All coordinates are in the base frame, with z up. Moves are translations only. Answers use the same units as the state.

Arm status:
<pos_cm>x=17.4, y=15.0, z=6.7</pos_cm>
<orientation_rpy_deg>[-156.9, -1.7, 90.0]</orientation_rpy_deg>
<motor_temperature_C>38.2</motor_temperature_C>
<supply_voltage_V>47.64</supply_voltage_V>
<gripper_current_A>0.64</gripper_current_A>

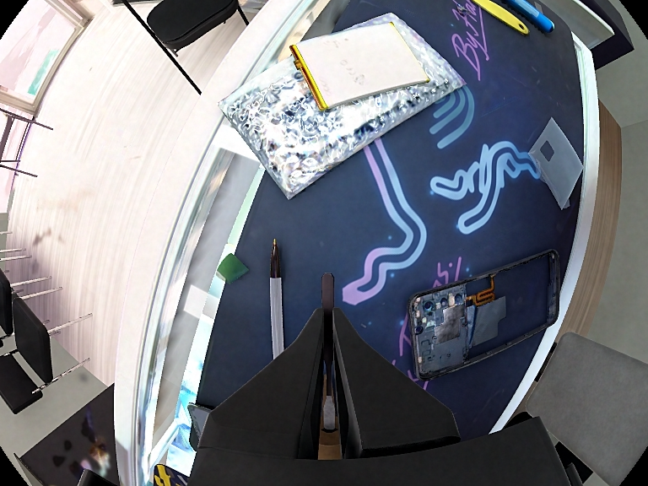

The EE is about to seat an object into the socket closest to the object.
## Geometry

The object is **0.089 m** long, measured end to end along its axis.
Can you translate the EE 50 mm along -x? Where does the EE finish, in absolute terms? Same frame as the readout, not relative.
x=12.4, y=15.0, z=6.7
